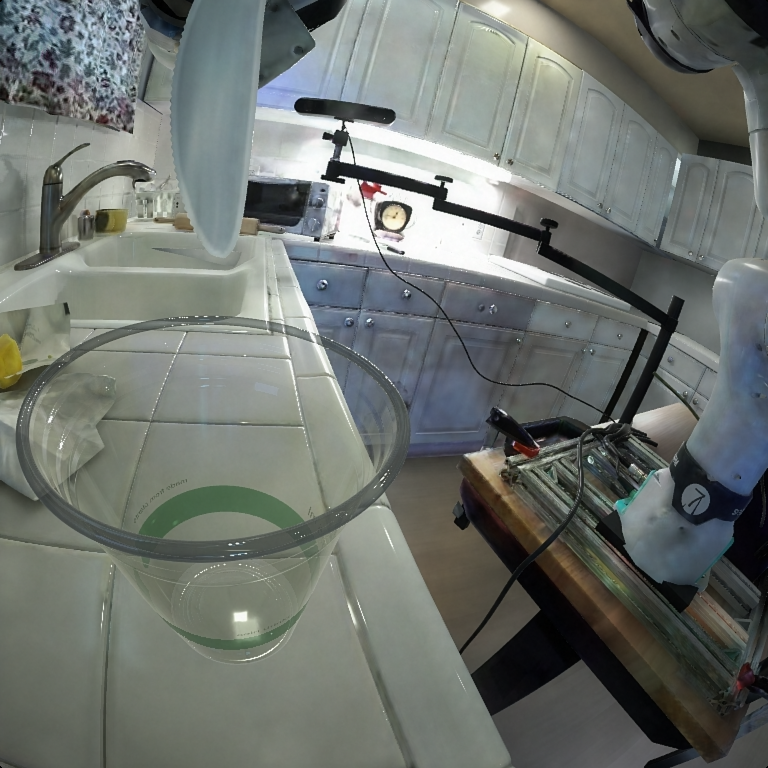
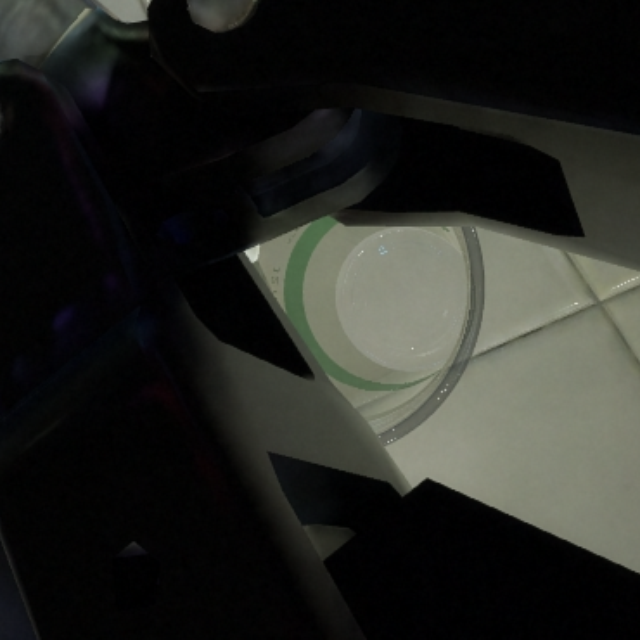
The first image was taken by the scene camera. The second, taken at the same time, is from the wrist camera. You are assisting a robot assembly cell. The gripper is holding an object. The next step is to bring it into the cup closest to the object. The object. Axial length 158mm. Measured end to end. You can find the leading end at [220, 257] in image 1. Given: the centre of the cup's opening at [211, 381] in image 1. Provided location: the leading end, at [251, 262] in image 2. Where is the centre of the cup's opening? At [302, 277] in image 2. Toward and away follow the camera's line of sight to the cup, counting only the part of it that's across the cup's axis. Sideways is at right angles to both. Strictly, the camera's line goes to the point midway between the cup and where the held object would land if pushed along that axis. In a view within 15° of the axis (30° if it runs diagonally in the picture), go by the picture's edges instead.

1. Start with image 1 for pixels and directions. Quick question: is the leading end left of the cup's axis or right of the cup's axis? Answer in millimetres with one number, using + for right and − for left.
0.9
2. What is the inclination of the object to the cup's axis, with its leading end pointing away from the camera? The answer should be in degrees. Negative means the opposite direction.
3
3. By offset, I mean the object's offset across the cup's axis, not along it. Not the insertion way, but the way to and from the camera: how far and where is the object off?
2.2 mm too close to the camera
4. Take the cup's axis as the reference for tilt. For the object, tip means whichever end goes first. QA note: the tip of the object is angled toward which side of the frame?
Right
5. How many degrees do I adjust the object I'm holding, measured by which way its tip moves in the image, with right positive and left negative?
-7°
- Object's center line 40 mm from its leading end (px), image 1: [230, 57]
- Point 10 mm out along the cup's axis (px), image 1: [211, 342]
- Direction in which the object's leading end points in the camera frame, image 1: [-0.12, 0.83, 0.54]
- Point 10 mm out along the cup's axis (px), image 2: [288, 274]
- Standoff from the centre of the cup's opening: 29.2 mm
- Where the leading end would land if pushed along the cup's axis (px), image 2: [295, 272]
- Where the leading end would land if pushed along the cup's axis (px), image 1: [215, 386]
